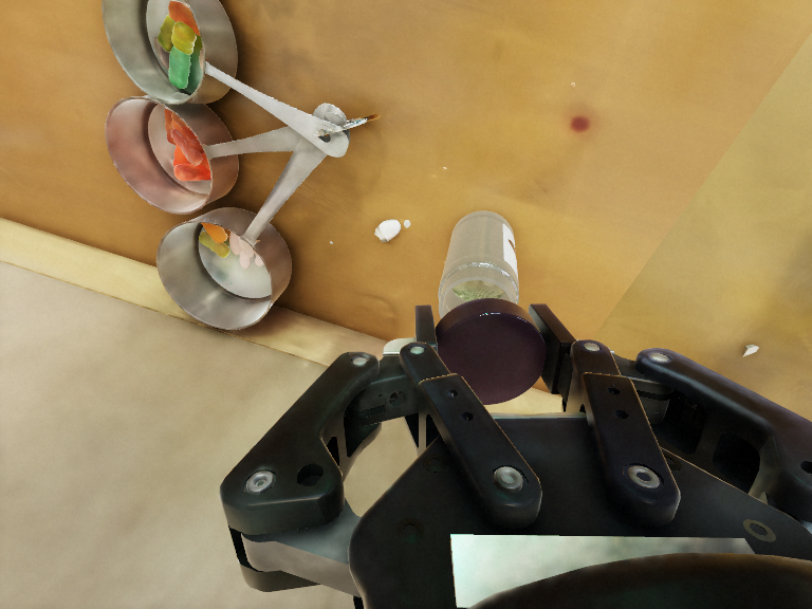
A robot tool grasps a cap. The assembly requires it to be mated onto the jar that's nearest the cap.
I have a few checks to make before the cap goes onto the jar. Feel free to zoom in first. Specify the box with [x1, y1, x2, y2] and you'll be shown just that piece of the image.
[380, 190, 620, 430]
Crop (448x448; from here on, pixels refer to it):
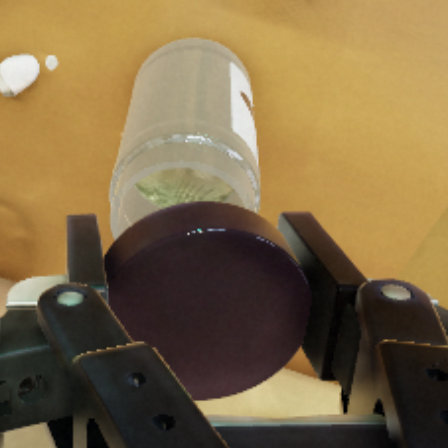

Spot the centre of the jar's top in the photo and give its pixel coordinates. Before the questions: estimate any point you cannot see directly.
(181,223)

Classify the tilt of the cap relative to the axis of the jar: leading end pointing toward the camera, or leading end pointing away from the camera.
away

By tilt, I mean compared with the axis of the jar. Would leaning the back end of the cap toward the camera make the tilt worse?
Yes

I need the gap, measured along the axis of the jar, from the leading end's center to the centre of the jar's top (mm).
35 mm

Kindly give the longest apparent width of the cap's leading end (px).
203 px

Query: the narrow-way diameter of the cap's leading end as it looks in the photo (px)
164 px

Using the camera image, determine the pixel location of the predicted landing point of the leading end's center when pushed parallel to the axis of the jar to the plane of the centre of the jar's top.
(198,203)

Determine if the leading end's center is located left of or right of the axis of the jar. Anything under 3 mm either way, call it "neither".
right

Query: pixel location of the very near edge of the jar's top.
(184,160)

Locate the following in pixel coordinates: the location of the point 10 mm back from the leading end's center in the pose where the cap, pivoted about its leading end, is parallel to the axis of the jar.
(193,319)

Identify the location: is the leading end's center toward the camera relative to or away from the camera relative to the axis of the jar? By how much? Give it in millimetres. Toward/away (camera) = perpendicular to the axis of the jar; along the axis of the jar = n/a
toward, 7 mm

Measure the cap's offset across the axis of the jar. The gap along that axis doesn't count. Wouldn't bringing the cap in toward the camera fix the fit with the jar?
No

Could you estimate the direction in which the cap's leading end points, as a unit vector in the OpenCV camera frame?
[0.01, -0.48, 0.88]

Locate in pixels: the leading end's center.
(194,288)

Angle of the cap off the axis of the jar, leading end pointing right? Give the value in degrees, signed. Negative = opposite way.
-11

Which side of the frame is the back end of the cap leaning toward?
Right
